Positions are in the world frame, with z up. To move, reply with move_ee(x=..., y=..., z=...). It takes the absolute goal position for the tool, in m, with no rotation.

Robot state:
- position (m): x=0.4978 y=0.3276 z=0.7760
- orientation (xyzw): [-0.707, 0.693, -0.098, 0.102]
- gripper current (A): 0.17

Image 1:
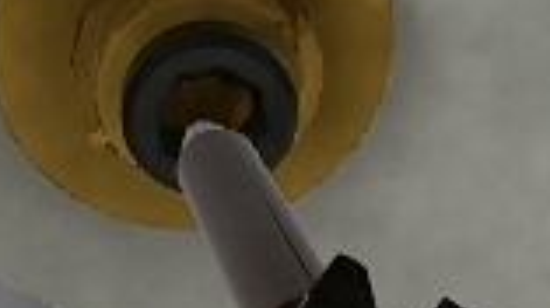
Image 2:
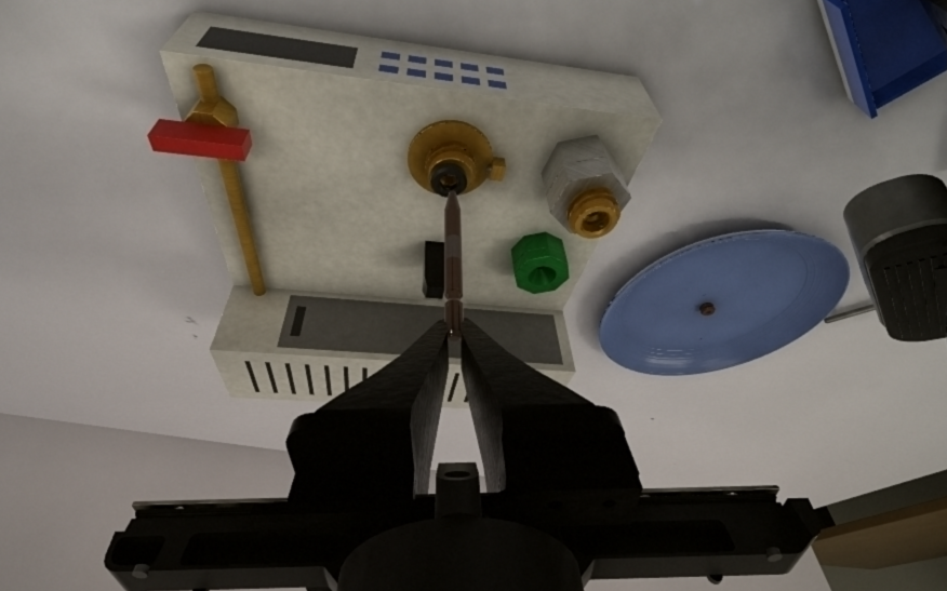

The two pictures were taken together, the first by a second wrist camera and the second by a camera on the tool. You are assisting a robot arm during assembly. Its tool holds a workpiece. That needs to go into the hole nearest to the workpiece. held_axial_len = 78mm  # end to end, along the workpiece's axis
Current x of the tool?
0.4978

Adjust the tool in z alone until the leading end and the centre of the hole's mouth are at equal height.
move_ee(x=0.4978, y=0.3276, z=0.7695)
